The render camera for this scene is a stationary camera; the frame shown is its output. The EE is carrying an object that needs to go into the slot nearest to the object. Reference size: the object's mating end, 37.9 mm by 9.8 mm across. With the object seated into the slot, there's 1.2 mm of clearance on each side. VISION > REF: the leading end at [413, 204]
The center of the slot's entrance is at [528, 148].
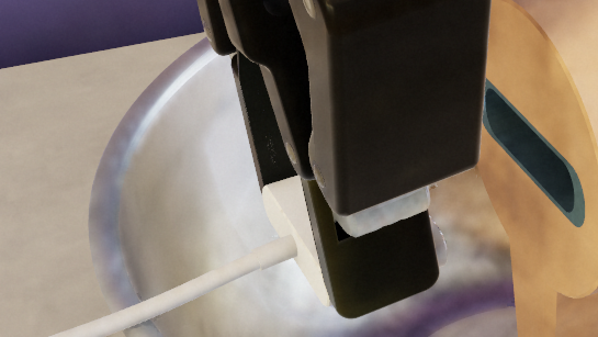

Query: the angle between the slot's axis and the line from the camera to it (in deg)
68.0
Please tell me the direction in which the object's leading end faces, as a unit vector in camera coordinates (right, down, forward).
[0.91, -0.25, 0.33]
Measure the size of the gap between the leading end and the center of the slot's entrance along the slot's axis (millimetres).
27
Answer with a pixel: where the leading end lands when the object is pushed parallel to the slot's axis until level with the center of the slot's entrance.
[528, 167]
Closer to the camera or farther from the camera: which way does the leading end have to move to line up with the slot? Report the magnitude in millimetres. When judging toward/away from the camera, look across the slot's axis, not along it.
3 mm closer
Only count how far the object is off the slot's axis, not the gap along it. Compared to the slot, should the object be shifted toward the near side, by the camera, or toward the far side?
Toward the near side, 3 mm.
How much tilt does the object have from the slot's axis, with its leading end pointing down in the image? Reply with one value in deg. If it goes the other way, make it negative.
1.5
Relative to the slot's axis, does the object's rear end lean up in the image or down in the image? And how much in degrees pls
1.5 deg up
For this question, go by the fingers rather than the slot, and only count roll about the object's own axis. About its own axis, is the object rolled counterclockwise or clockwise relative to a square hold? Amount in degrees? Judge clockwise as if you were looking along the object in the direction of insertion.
0.8 deg clockwise
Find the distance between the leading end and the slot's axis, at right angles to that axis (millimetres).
5
